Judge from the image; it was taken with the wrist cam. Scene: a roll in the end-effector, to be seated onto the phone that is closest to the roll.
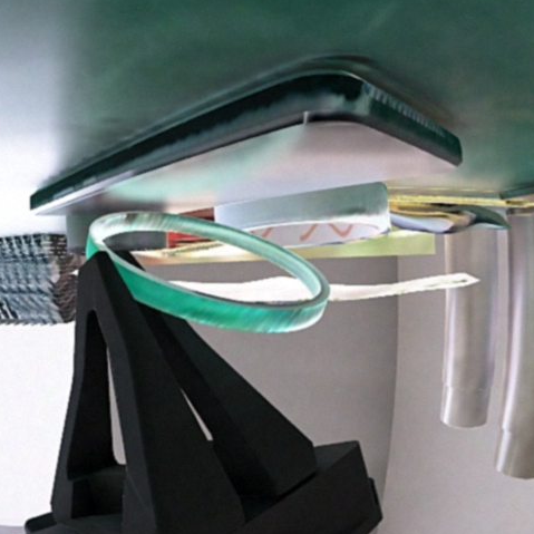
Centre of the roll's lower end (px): x=212, y=250
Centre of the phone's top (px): x=204, y=191
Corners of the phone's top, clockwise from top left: x=26, y=216, x=338, y=110, x=470, y=170, x=164, y=216
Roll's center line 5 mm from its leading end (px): x=208, y=264
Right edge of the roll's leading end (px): x=326, y=278
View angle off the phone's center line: 82 deg
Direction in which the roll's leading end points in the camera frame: [0.21, -0.90, -0.38]
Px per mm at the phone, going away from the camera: 0.4
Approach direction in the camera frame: [-0.05, -1.00, -0.05]
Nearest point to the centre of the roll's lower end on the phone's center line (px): x=208, y=250
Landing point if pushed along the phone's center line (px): x=209, y=190

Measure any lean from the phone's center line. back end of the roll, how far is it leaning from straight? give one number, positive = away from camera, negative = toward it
+18°

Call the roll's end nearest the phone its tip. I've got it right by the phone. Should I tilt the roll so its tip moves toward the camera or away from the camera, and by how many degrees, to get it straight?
Tip away from the camera, 18°

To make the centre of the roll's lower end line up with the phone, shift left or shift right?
Left

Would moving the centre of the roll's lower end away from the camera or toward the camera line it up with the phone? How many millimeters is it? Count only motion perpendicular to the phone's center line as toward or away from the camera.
Unclear from this view: probably between 2.0 mm toward and 9.0 mm away. A closer look or another angle would help.

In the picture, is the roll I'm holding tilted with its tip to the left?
No
